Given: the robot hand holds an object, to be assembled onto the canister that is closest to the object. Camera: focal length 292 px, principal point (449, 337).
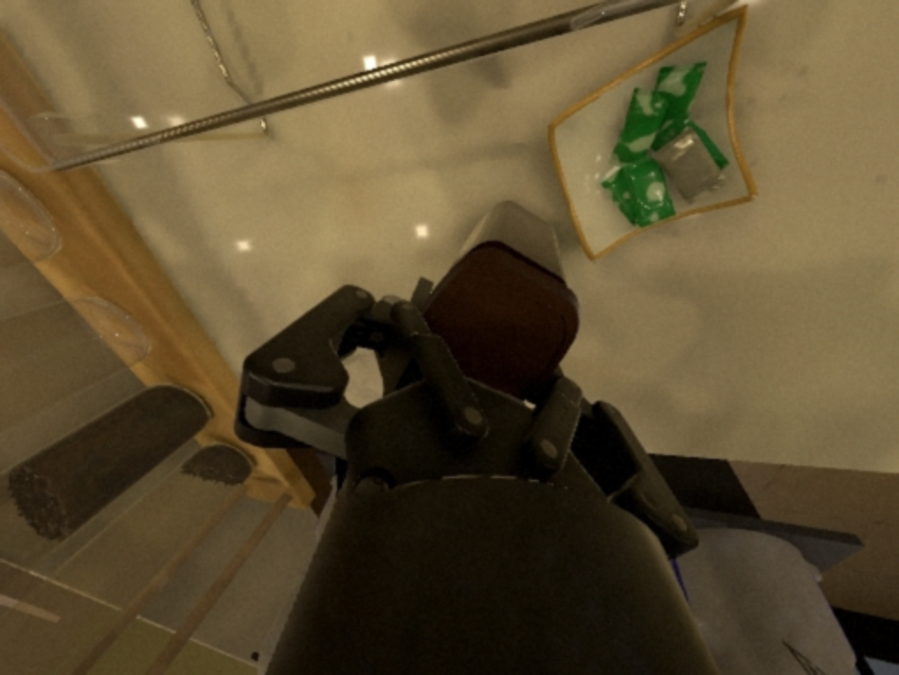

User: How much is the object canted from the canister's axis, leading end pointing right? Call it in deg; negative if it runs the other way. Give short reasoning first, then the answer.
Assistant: Leading end at (478, 347)
10 mm back along its center line: (477, 360)
If it were straight, that would be at (475, 359)
The difference has a component of 2.2 px right
At about 2.06 px/mm, that's 2.2 / 2.06 = 1.1 mm
Its tail end leans asin(1.1 / 10) = 6° that way, so its leading end points left
Answer: -6

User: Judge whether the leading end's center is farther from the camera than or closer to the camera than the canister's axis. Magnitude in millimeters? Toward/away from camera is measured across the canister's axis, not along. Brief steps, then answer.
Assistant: Leading end at (478, 347), canister at (482, 327)
Gap along the axis ≈ 18.2 mm
Pushed straight on, it lands at (482, 328)
Its miss has a component of 0.8 px farther from the camera
Scale that way ≈ 1.48 px/mm
Offset = 0.8 / 1.48 = 0.5 mm
Answer: 0.5 mm farther

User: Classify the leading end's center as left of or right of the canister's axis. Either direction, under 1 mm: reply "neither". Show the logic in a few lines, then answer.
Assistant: Leading end at (478, 347), canister at (482, 327)
Gap along the axis ≈ 18.2 mm
Pushed straight on, it lands at (482, 328)
Its miss has a component of 0.5 px right
Scale that way ≈ 1.78 px/mm
Offset = 0.5 / 1.78 = 0.3 mm
Answer: neither

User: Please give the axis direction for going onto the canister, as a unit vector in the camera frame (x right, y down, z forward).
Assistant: [0.23, -0.56, 0.79]

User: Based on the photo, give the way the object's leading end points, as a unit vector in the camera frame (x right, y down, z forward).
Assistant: [0.12, -0.59, 0.80]

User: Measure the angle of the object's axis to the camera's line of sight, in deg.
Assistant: 38
